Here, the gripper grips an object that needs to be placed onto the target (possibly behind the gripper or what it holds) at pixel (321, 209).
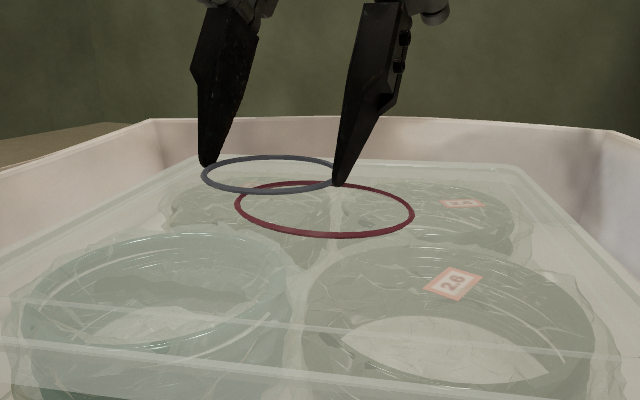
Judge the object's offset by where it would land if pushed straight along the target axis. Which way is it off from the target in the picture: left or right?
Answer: Left
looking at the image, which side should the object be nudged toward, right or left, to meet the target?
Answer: right
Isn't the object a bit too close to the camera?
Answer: No
